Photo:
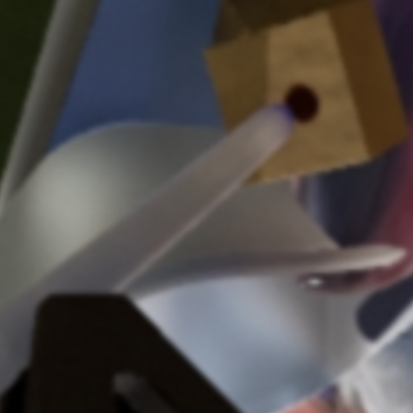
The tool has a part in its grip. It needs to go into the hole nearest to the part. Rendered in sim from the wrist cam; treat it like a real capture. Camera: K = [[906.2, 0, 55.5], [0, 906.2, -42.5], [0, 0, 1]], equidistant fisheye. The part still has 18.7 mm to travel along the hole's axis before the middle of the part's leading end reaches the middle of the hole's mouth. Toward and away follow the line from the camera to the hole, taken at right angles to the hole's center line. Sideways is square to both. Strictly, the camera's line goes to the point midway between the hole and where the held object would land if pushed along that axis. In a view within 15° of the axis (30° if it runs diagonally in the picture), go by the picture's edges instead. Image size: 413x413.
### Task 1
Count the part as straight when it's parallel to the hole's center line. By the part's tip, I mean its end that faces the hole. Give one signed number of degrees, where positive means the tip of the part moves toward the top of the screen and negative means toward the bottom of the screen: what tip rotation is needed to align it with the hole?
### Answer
-9
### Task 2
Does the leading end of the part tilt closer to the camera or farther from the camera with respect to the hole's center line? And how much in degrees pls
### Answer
5 degrees farther
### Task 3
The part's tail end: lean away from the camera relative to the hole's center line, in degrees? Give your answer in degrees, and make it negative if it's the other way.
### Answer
-5
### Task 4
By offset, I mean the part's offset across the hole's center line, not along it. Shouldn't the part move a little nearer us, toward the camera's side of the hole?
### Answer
No
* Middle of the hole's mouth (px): (301, 103)
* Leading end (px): (281, 117)
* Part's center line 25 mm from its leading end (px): (235, 157)
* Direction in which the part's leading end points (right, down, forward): [0.58, -0.18, 0.79]
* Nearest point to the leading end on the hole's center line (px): (262, 119)
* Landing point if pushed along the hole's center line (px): (319, 100)
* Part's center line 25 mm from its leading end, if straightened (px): (219, 142)
